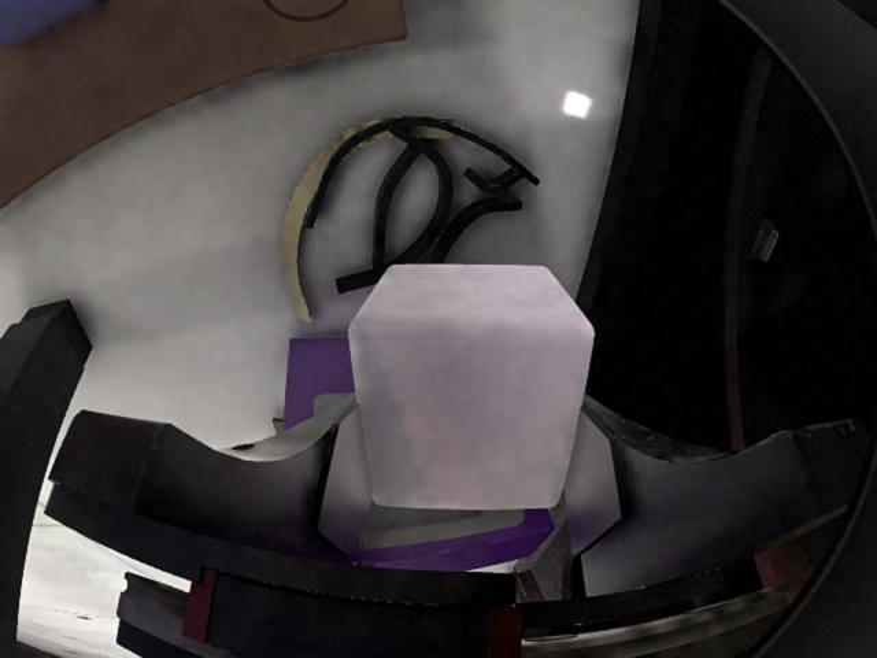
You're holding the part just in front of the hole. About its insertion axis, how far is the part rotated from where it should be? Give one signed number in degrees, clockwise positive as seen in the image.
+17°

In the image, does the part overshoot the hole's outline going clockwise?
Yes.

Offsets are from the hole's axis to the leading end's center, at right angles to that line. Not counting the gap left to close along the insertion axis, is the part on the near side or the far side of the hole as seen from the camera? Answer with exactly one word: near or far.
near

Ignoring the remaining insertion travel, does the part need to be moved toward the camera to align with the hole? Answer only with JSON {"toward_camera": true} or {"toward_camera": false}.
{"toward_camera": false}

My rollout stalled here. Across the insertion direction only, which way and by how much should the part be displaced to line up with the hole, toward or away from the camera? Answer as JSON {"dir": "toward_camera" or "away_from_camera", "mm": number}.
{"dir": "away_from_camera", "mm": 2.3}

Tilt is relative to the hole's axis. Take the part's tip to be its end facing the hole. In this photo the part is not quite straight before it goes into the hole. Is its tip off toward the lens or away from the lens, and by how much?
Toward the lens, 13°

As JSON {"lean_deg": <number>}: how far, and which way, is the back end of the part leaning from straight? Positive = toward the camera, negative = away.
{"lean_deg": -13}

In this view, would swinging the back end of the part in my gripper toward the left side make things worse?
Yes

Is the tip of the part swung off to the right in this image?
Yes.

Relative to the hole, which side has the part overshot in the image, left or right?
Right

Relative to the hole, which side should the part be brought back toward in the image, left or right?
Left
